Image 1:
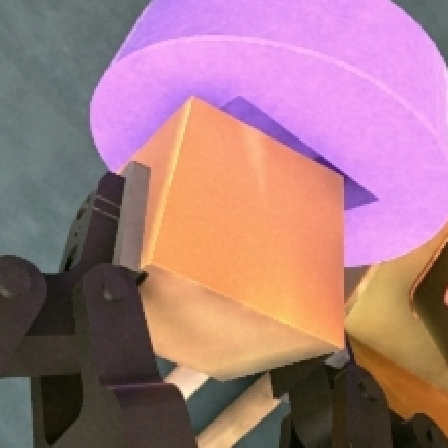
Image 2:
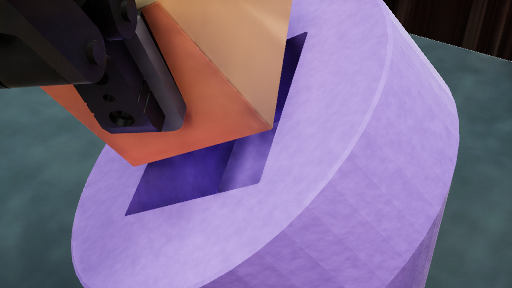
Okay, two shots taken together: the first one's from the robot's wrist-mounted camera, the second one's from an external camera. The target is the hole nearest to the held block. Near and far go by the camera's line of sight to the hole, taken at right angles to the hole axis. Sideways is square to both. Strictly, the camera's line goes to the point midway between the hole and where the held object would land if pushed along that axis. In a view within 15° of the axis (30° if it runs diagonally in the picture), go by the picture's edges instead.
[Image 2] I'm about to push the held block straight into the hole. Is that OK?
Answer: No. Tilt the held block's tail end 8° away from the camera, pivoting on its leading end. Turn it 4° clockwise, as seen from its tail end. Move the held block 0.95 cm down in the image and 0.78 cm toward the camera. Then push it straight in.
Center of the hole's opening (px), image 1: [255, 177]
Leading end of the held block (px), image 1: [223, 174]
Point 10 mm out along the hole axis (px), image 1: [248, 202]
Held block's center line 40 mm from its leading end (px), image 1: [204, 302]
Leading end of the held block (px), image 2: [215, 79]
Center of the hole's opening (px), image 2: [216, 125]
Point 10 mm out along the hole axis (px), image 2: [193, 103]
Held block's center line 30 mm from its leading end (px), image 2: [150, 14]
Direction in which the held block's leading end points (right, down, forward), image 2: [0.56, 0.54, 0.62]
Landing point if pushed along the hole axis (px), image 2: [229, 94]
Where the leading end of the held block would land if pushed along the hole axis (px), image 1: [229, 156]
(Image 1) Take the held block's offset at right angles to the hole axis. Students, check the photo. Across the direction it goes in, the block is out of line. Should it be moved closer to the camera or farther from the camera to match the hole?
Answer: Farther
